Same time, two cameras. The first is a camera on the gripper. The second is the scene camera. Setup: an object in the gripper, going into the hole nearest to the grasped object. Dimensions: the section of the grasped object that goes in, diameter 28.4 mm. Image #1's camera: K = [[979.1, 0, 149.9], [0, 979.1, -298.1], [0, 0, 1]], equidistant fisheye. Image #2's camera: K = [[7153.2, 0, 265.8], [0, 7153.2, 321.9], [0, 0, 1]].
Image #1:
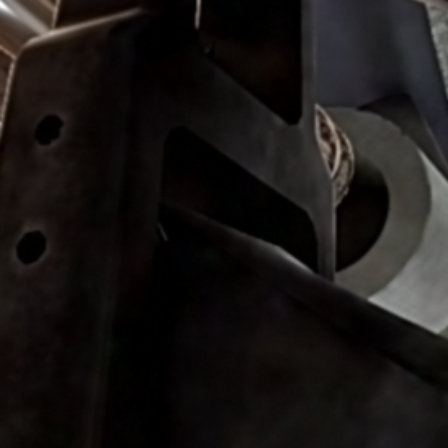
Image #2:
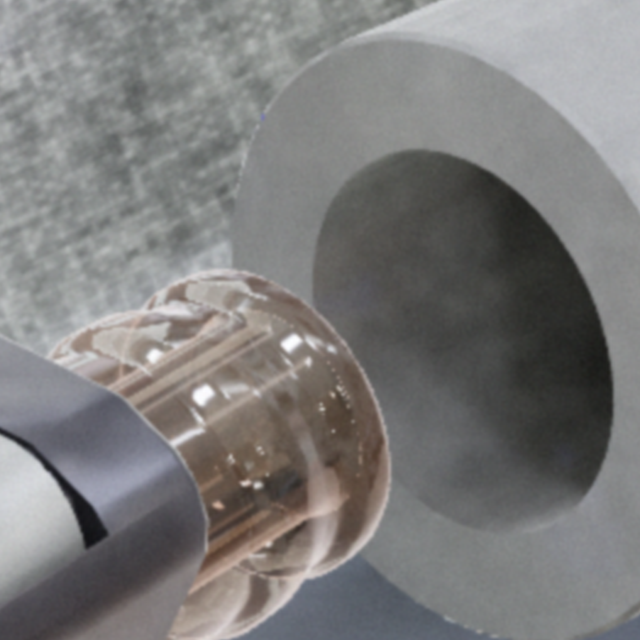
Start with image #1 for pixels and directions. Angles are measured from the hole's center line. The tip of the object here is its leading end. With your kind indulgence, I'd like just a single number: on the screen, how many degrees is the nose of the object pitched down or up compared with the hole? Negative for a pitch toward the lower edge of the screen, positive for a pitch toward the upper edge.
-3°
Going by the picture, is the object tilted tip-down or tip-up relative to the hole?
tip-down
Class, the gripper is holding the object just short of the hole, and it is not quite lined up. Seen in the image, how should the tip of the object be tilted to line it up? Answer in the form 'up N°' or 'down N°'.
up 3°
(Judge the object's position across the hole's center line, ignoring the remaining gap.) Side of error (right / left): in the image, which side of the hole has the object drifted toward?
Right
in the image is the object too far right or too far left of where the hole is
too far right
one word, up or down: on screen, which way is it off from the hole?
up
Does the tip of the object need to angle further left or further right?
Further left
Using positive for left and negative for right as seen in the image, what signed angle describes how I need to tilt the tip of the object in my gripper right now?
4°
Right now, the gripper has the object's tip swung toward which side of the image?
Right
